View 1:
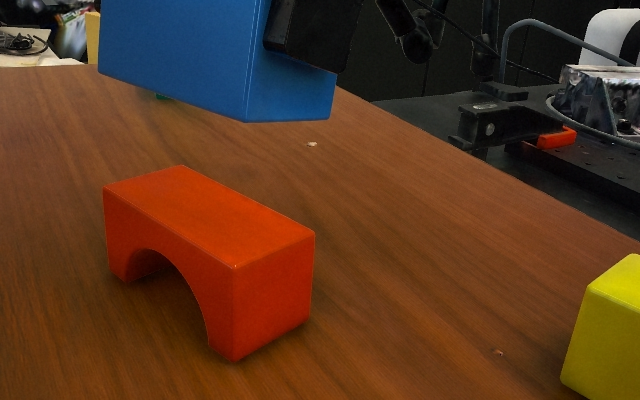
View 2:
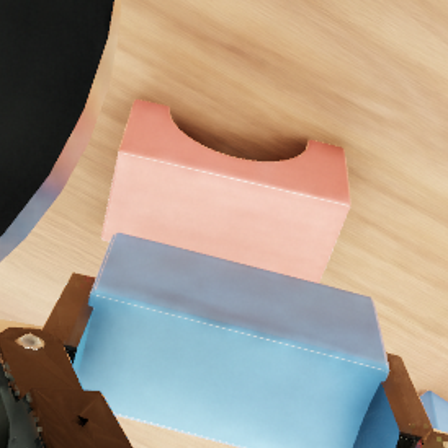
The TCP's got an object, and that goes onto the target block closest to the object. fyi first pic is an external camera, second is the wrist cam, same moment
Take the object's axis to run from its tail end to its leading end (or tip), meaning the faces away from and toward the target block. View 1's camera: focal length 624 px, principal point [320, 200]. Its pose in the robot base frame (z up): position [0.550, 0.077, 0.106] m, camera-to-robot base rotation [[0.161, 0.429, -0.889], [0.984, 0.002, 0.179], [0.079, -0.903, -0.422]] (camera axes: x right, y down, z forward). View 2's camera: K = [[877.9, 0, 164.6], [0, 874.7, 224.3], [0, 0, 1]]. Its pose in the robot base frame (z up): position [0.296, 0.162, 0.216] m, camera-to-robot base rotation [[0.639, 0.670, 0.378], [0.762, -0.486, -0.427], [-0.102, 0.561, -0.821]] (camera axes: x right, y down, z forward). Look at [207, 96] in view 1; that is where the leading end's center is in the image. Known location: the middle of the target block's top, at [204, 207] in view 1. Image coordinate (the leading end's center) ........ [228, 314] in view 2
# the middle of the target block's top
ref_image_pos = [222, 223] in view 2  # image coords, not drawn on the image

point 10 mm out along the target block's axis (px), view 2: [220, 246]
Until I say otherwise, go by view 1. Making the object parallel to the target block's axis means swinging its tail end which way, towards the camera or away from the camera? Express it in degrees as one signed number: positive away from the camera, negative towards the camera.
-7.3
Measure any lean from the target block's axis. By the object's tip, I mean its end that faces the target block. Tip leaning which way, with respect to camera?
Toward the camera.
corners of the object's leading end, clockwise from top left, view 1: [94, 73], [181, 76], [332, 121], [244, 125]
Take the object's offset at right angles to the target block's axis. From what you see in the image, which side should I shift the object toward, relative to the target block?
The left
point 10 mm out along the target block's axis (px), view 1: [204, 174]
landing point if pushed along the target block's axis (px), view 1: [207, 213]
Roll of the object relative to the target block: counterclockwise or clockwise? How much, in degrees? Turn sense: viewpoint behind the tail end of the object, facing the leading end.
0.6° clockwise
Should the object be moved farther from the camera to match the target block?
Yes
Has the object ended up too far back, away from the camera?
No
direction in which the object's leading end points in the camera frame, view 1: [-0.15, 0.95, 0.29]
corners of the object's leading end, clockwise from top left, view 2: [113, 228], [376, 295], [336, 395], [90, 332]
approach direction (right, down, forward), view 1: [-0.08, 0.90, 0.42]
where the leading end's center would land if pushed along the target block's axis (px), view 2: [234, 232]
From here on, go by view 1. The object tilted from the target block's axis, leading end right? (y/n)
no
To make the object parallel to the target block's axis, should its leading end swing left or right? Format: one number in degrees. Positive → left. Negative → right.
-5.4
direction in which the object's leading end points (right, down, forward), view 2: [0.11, -0.42, 0.90]
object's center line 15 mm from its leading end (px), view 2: [225, 350]
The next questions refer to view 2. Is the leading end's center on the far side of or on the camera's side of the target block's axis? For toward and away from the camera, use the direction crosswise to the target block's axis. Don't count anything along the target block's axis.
far side
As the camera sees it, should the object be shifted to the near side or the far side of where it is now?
the near side
